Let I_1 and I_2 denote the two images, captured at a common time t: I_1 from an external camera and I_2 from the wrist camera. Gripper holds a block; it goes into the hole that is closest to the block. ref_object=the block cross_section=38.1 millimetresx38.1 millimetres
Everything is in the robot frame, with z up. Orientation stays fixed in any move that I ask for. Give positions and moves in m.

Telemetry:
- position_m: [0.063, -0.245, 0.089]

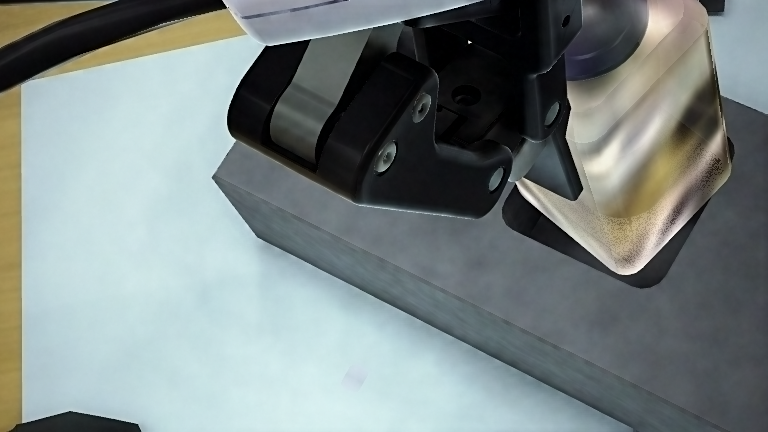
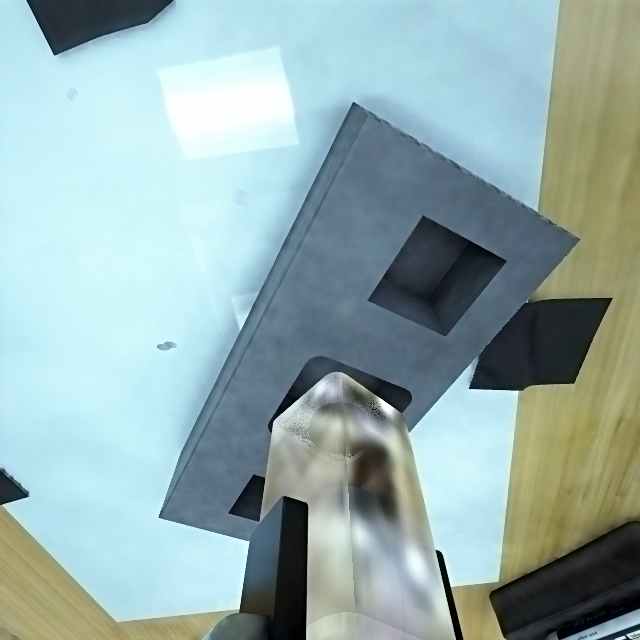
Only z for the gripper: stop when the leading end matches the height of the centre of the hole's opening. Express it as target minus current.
[0.000, 0.000, -0.002]
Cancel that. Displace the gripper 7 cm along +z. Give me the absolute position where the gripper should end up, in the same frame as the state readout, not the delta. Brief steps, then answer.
Now at [0.063, -0.245, 0.089]
Move by [0.000, 0.000, 0.070]
x: 0.063 + 0.000 = 0.063
y: -0.245 + 0.000 = -0.245
z: 0.089 + 0.070 = 0.159
Answer: [0.063, -0.245, 0.159]
